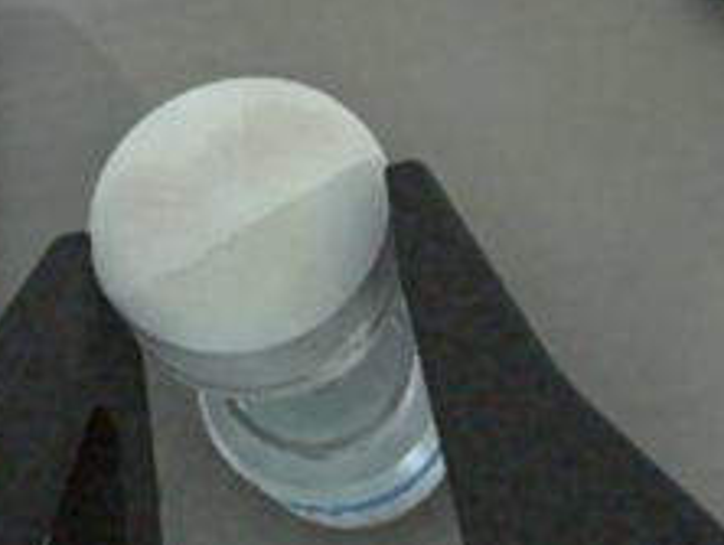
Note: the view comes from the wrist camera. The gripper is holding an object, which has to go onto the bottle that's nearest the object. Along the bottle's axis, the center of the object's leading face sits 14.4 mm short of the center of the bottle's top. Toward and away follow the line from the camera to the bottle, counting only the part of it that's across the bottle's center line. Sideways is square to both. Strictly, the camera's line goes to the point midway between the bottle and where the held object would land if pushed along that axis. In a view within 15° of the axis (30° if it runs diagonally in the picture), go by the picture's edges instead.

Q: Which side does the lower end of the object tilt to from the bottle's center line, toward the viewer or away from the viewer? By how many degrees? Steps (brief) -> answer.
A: Lower end at [262, 261]
10 mm back along its center line: [239, 216]
If it were straight, that would be at [240, 223]
The difference has a component of 6.9 px away from the viewer
At about 10.49 px/mm, that's 6.9 / 10.49 = 0.7 mm
Its back end leans asin(0.7 / 10) = 4° that way, so its lower end points toward the viewer
Answer: toward, 4 degrees
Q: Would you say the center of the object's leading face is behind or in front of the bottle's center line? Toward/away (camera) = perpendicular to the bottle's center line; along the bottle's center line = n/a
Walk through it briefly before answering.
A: Lower end at [262, 261], bottle at [313, 355]
Gap along the axis ≈ 14.4 mm
Pushed straight on, it lands at [287, 306]
Its miss has a component of 55.2 px away from the viewer
Scale that way ≈ 8.97 px/mm
Offset = 55.2 / 8.97 = 6.2 mm
Answer: behind
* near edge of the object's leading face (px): [331, 381]
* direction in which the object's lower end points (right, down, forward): [0.22, 0.58, 0.79]
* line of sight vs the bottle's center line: 17 degrees
